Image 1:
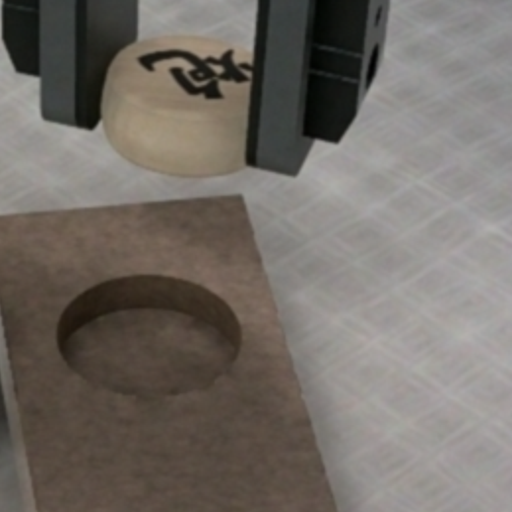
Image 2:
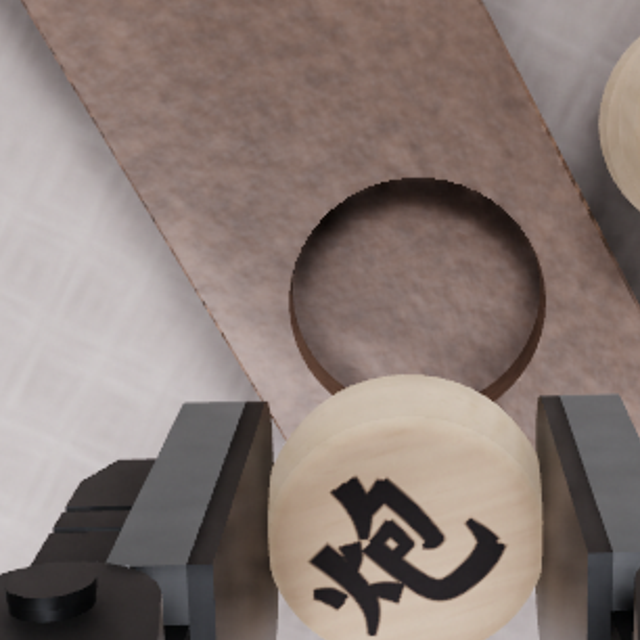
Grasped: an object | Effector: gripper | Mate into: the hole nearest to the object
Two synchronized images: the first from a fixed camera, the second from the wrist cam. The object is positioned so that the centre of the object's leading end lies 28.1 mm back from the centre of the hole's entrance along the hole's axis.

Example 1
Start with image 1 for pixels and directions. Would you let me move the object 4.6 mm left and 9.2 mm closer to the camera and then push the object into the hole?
Not yet. Tilt the object's back end 3° left and 7° closer to the camera, pivoting on its leading end. Then make that move, and slide it straight in.

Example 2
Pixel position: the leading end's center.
[186, 139]

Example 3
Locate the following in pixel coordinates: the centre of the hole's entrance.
[149, 334]

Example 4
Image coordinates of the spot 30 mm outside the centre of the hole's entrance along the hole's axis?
[152, 167]

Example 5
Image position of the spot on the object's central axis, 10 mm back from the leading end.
[192, 75]

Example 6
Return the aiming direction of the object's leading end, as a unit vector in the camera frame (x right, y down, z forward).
[-0.07, 0.82, 0.56]

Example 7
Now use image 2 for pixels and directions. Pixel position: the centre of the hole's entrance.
[418, 304]

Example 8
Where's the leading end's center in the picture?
[407, 488]

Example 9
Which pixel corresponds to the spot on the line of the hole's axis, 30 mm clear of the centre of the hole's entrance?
[425, 384]

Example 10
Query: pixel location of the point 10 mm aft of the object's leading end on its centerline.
[408, 545]

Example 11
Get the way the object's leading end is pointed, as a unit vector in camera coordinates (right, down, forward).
[-0.09, -0.38, 0.92]

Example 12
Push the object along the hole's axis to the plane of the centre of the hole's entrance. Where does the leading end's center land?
[404, 397]

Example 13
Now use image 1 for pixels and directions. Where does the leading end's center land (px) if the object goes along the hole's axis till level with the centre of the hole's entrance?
[181, 293]

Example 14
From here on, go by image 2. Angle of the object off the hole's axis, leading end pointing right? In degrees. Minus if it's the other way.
1

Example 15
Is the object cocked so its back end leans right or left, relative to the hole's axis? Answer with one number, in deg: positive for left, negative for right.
1

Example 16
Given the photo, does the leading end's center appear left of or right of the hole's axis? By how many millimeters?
left, 2.1 mm

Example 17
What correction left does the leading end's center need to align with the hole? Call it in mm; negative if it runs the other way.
-2.1
